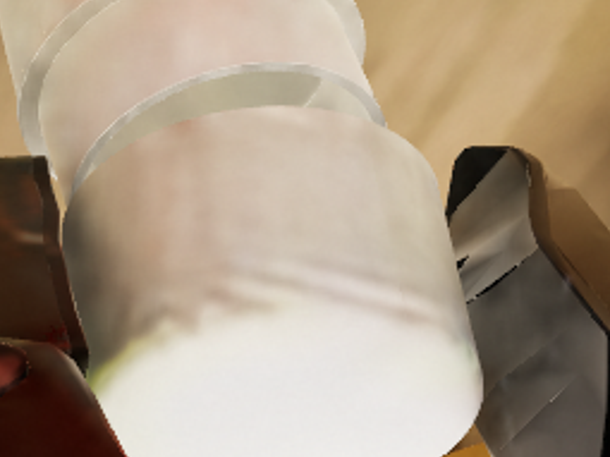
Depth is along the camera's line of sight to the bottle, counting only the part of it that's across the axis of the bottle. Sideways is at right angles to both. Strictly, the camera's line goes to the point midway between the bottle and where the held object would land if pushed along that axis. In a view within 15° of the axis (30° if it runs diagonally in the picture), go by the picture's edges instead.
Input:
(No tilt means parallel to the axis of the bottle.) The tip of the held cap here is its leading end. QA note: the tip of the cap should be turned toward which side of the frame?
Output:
Left
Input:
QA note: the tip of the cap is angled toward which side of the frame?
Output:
Right
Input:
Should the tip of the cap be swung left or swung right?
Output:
It should be swung left.
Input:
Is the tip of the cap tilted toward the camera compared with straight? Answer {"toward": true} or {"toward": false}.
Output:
{"toward": true}
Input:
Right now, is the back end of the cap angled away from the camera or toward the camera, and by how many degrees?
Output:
Away from the camera, 2 degrees
